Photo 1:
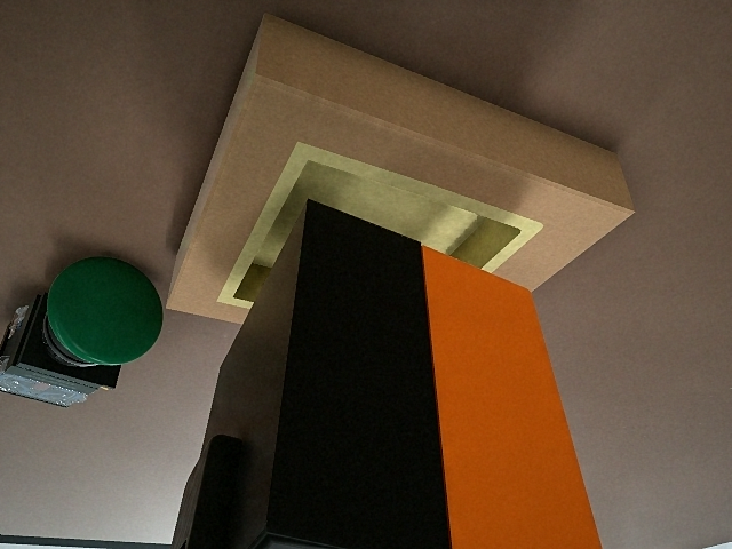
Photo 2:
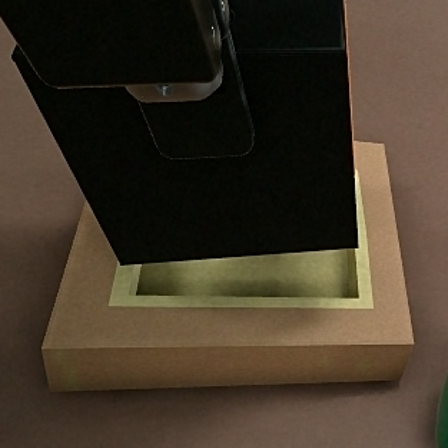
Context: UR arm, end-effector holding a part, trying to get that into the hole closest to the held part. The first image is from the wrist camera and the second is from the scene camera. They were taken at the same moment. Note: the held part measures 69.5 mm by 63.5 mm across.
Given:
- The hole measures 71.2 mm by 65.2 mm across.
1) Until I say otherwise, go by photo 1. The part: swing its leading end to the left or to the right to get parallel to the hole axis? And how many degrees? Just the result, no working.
0°

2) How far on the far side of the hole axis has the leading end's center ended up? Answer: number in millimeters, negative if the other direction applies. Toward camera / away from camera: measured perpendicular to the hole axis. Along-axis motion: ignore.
-3.5

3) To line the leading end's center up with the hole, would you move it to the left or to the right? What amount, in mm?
0.5 mm right

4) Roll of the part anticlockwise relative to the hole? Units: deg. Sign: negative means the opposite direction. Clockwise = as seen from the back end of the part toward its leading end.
-1

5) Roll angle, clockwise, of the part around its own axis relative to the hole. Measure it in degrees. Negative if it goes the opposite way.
1

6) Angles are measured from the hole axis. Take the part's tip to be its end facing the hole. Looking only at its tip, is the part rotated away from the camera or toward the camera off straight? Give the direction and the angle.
Away from the camera, 13°

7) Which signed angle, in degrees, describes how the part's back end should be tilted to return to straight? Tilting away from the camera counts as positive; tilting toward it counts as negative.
+13°
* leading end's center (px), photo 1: (365, 326)
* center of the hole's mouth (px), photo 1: (366, 266)
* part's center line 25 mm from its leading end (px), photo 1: (364, 400)
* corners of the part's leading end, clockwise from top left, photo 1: (308, 195), (531, 283), (405, 418), (220, 364)
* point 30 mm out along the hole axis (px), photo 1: (367, 354)
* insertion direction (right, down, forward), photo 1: [0.00, -0.83, 0.56]
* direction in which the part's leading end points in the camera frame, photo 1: [0.00, -0.68, 0.73]
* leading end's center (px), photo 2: (250, 181)
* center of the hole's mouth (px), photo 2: (254, 225)
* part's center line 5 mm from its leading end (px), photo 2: (247, 171)
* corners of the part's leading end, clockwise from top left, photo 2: (151, 120), (351, 114), (358, 249), (121, 267)
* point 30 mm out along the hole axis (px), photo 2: (261, 163)
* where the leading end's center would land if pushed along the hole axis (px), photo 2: (245, 229)
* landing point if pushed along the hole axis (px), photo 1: (365, 259)

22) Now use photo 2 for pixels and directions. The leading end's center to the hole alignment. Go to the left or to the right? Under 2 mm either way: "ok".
right

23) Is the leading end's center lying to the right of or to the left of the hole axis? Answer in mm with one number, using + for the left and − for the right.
2.9
